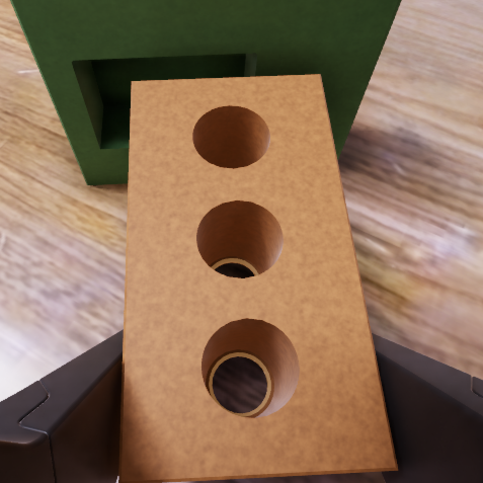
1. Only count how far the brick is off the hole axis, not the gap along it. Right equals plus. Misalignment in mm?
17 mm
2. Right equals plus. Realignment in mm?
-17 mm
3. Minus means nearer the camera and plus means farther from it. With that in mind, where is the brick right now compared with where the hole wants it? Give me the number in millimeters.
-3 mm
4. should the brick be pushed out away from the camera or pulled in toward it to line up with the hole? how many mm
pushed out away from the camera, 3 mm
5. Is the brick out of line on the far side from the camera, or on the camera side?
On the camera side, 3 mm.
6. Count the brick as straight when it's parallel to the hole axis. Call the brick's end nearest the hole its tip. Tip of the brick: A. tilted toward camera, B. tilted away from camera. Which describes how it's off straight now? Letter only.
A
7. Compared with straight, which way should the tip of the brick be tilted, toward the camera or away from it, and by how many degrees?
Away from the camera, 5°
